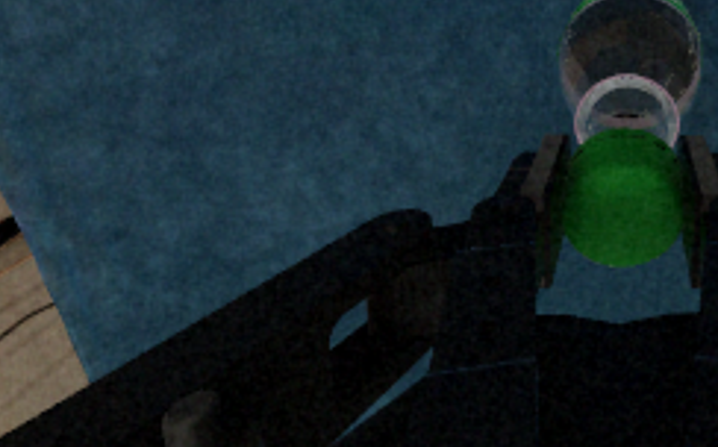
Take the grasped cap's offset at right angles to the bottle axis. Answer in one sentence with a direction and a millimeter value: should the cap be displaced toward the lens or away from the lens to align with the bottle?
It should be displaced 2.4 mm toward the lens.

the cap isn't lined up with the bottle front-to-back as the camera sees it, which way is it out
back, away from the camera

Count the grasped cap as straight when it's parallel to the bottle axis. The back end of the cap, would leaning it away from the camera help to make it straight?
No

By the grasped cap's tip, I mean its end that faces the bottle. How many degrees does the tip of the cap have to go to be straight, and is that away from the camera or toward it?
5°, away from the camera
